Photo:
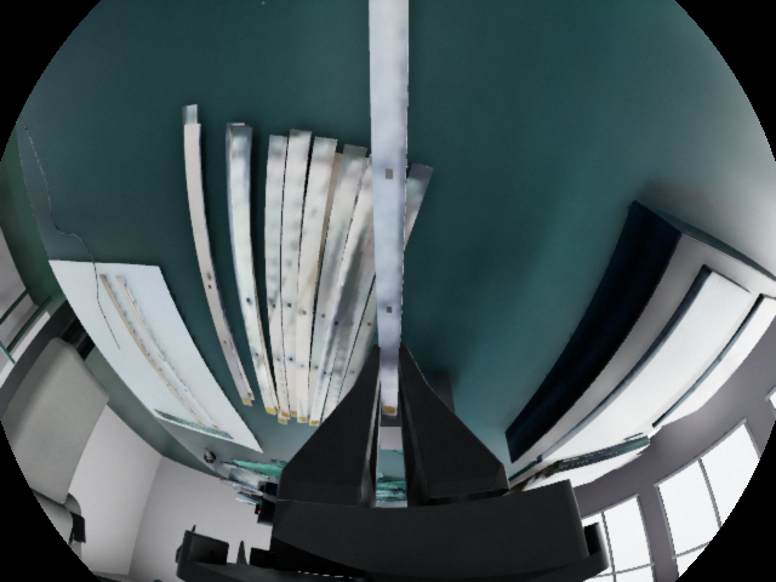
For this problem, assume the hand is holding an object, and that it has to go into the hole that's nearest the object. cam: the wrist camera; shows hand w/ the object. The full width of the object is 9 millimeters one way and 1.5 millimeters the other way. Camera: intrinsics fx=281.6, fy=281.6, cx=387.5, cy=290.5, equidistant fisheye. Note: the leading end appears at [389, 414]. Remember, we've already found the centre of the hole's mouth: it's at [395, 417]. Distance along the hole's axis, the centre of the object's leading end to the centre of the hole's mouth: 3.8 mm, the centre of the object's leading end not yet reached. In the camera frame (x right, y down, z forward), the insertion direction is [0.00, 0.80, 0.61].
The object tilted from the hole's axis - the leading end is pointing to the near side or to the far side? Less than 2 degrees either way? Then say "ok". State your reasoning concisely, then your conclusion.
Leading end at [389, 414]
50 mm back along its center line: [389, 372]
If it were straight, that would be at [389, 367]
The difference has a component of 4.8 px to the near side
At about 1.64 px/mm, that's 4.8 / 1.64 = 2.9 mm
Its rear end leans asin(2.9 / 50) = 3° that way, so its leading end points to the far side
Answer: Far side

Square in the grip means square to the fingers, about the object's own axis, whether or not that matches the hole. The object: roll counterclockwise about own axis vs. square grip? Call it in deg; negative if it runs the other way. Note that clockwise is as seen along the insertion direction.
-7

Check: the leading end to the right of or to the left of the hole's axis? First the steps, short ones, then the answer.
Leading end at [389, 414], hole at [395, 417]
Gap along the axis ≈ 3.8 mm
Pushed straight in, it lands at [389, 417]
Its miss has a component of 5.9 px left
Scale that way ≈ 1.58 px/mm
Offset = 5.9 / 1.58 = 3.7 mm
Answer: Left
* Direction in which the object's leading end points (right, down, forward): [0.00, 0.76, 0.65]
